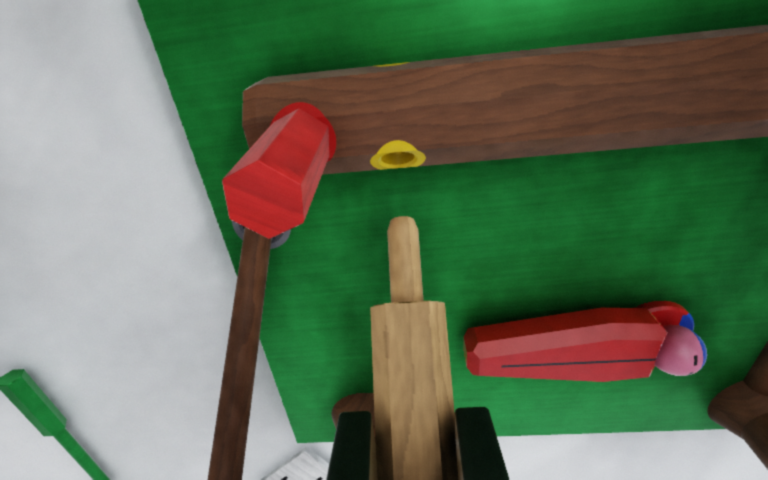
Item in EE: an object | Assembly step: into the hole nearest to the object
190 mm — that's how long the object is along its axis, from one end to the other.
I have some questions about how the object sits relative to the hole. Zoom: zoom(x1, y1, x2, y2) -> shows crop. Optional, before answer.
zoom(220, 100, 490, 370)
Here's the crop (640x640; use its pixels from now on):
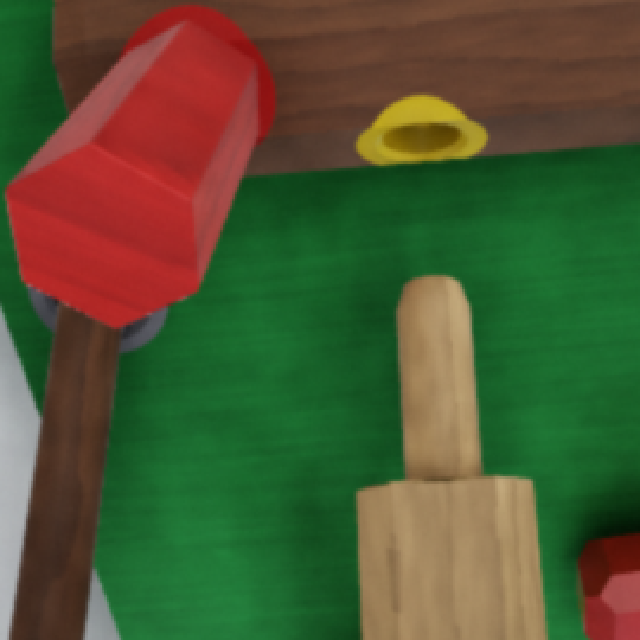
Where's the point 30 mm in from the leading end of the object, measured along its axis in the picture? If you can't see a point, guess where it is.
[449, 564]
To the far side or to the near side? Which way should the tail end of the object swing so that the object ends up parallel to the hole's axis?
Far side
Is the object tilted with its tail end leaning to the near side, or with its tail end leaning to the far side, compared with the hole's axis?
Near side
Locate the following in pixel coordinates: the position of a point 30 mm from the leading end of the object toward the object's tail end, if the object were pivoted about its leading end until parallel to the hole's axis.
[449, 564]
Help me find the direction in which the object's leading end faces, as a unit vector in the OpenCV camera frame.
[-0.05, -0.96, 0.27]
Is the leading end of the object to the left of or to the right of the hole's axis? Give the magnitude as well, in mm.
Right, 0.1 mm
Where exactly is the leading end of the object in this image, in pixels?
[431, 283]
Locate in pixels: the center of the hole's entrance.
[421, 142]
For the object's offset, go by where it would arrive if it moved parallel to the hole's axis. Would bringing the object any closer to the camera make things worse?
No
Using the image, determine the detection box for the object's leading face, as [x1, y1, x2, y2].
[399, 272, 463, 293]
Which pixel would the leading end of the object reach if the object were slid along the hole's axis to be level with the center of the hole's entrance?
[424, 164]
